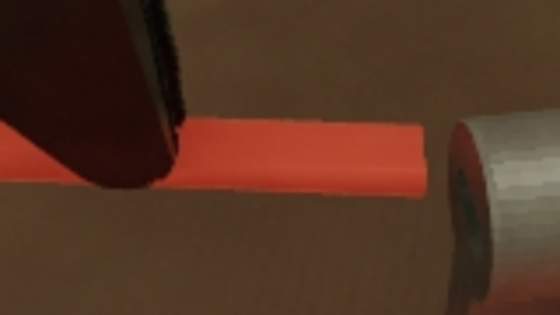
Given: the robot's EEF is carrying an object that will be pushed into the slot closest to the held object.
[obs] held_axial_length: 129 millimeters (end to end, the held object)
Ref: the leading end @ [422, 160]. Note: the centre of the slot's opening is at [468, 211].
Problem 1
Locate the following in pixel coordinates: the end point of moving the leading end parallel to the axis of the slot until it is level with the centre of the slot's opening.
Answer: [460, 156]
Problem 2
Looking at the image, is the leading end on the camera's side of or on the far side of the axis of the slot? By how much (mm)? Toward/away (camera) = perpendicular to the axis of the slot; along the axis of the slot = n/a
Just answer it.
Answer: Far side, 1 mm
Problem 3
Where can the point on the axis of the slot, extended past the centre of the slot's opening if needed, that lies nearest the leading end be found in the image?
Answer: [429, 214]
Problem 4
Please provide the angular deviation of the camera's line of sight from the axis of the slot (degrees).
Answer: 78°
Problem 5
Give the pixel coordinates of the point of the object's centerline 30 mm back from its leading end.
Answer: [47, 146]
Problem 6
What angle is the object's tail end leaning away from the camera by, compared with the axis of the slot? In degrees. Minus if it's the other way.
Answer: 1
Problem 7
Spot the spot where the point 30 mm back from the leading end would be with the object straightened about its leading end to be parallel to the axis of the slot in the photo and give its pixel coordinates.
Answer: [46, 197]
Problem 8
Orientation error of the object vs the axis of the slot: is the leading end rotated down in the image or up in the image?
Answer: Down
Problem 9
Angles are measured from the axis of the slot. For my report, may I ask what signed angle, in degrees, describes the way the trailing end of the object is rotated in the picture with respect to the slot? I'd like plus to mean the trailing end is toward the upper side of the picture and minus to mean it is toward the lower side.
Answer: +8°
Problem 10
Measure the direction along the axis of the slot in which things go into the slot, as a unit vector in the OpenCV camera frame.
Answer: [0.99, -0.10, -0.07]
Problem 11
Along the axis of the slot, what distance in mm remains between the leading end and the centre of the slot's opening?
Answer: 3 mm
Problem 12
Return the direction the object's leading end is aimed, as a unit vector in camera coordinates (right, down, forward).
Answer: [0.99, 0.04, -0.10]
